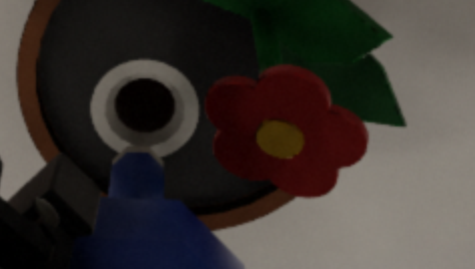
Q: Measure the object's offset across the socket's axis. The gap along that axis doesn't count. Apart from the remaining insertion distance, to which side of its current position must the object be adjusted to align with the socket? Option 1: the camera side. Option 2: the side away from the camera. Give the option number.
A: 1

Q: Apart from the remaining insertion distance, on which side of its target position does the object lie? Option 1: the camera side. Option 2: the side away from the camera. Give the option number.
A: 2

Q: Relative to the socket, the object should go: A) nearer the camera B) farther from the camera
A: A

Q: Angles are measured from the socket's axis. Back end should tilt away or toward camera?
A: away

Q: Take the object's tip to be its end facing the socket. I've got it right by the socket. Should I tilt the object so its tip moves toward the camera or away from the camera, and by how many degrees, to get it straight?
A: Tip toward the camera, 8°

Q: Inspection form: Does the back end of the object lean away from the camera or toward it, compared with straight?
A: The back end leans 8° toward the camera.
